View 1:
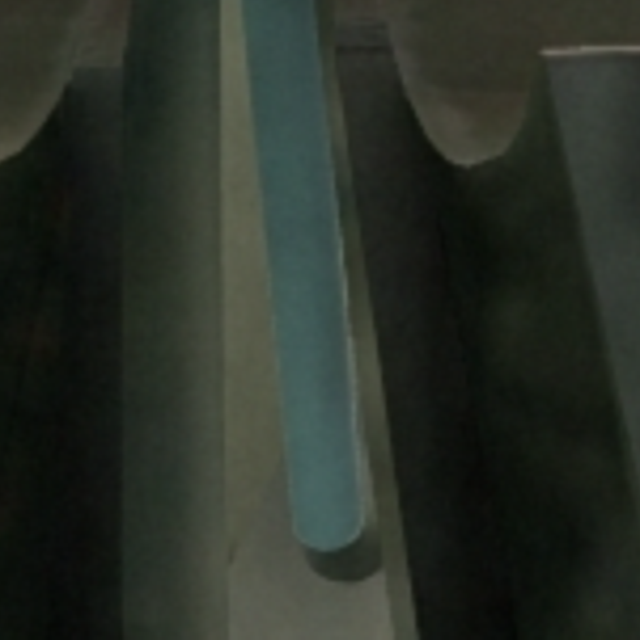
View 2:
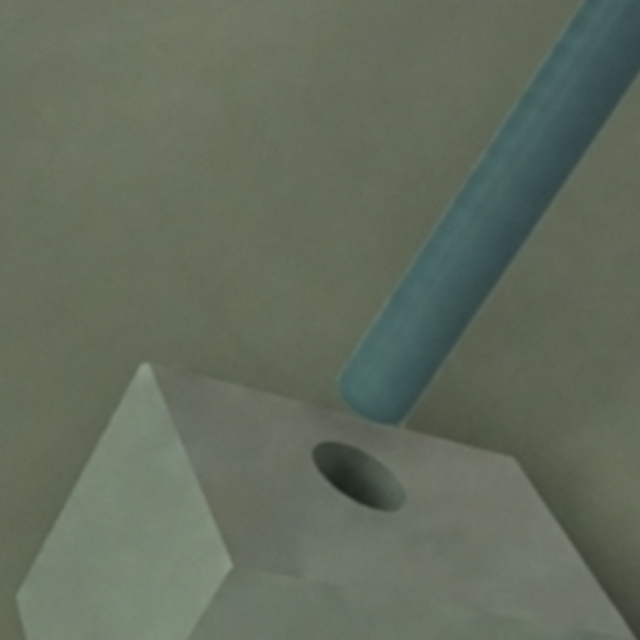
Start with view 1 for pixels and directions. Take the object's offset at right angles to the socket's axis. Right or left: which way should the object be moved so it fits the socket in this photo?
right

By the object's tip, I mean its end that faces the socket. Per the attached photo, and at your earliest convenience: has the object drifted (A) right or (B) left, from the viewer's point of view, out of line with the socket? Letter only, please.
B

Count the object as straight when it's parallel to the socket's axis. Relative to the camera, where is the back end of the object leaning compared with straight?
Away from the camera

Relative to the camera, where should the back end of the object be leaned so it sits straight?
Toward the camera

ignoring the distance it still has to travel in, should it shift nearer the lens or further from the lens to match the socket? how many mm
further from the lens, 2.4 mm
